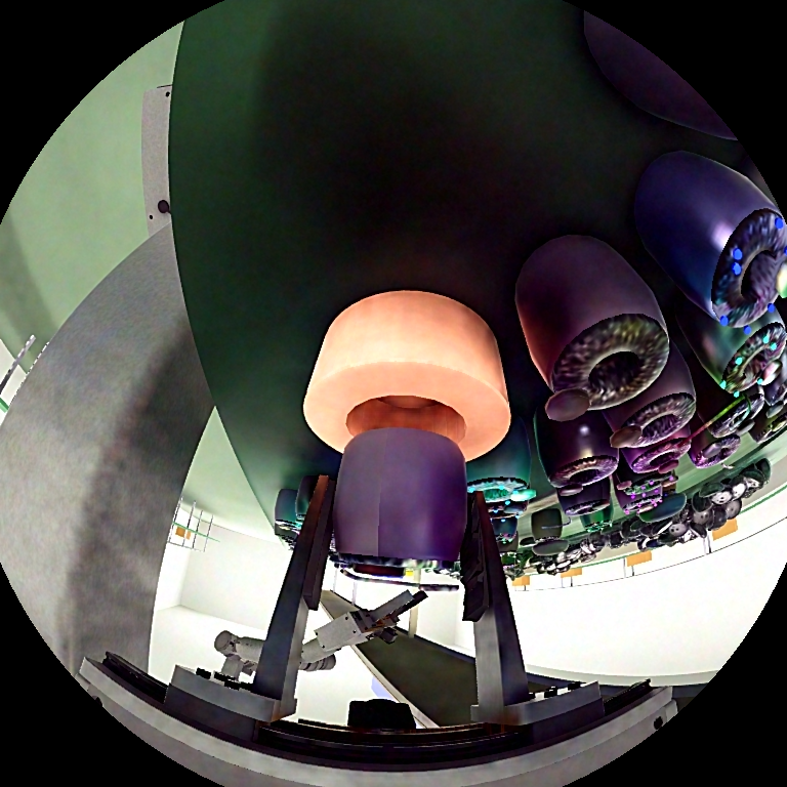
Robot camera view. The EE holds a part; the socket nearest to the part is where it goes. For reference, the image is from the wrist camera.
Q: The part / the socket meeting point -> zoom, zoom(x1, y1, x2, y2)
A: zoom(200, 320, 480, 600)
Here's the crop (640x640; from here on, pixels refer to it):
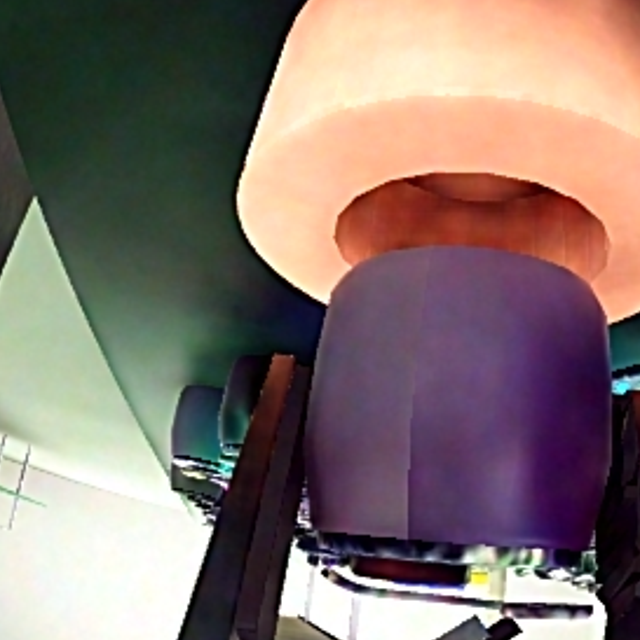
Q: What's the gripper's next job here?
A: Swing the part's back end 3° toward the viewer, pivoting on its leading end. Move the part 1 mm toward the viewer. Then slide it straight in.
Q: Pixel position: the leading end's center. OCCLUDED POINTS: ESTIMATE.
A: (467, 304)
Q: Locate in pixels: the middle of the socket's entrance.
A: (471, 253)
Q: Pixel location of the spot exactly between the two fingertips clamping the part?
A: (457, 415)
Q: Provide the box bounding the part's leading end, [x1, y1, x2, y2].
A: [336, 244, 600, 346]
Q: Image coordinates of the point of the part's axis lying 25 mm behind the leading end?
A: (457, 437)
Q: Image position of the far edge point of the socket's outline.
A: (467, 310)
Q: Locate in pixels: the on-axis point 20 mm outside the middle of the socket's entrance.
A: (464, 351)
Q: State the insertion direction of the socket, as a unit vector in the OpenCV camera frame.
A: [0.09, -0.80, 0.59]
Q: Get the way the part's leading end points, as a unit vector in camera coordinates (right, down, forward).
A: [0.08, -0.83, 0.55]
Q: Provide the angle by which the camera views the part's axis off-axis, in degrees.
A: 68
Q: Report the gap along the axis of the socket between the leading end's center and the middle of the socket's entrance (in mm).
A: 11
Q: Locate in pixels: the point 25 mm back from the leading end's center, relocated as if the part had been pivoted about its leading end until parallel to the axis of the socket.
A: (457, 436)
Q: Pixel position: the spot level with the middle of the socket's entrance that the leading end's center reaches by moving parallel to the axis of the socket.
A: (471, 254)
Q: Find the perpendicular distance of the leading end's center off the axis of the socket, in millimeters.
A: 1
